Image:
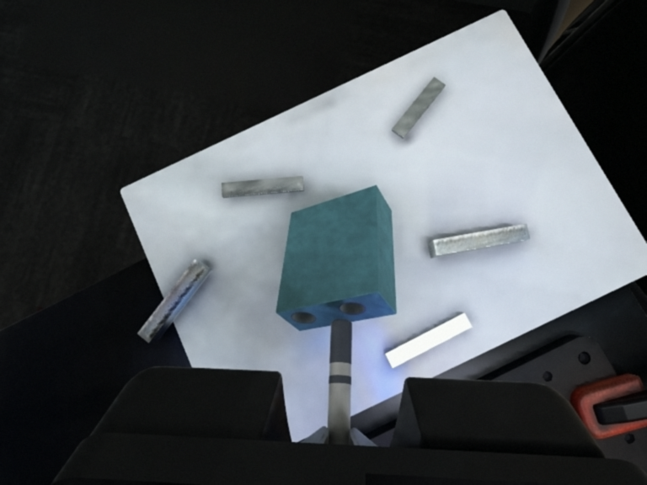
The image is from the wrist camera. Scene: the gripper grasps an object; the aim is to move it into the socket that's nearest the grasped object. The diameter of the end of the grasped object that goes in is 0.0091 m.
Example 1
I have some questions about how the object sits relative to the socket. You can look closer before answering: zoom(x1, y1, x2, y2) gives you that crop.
zoom(290, 290, 390, 390)
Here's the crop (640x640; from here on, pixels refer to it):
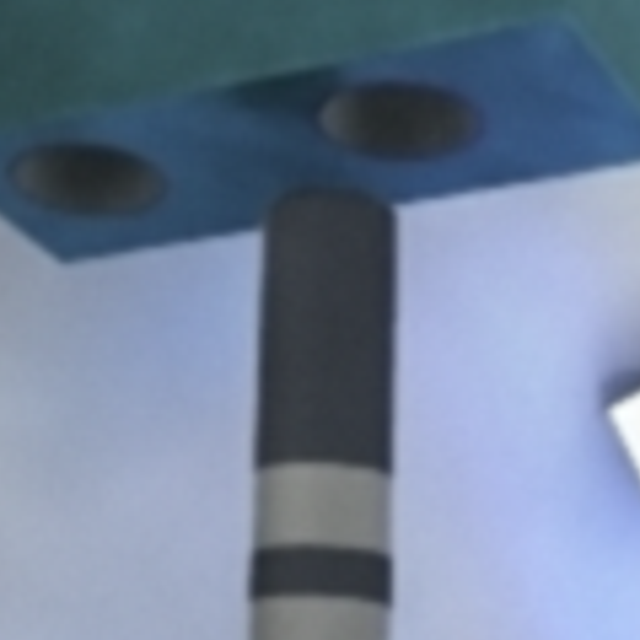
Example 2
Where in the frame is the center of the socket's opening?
[399, 121]
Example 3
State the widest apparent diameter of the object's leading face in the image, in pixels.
134 px
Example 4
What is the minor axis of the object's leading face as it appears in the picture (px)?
38 px
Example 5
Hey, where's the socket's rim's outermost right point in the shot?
[479, 125]
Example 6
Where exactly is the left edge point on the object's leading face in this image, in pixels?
[263, 201]
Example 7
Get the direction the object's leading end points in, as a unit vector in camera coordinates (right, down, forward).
[0.05, -0.89, 0.46]
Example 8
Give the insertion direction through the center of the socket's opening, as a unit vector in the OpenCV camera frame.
[0.07, -0.80, 0.60]
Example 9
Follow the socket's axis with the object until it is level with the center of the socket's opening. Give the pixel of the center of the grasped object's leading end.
[334, 117]
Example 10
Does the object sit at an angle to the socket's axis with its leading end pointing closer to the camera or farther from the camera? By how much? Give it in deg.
closer, 10°
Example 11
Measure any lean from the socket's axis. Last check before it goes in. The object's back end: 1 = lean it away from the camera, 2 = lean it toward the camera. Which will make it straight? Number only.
2
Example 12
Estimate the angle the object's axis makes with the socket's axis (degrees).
10°
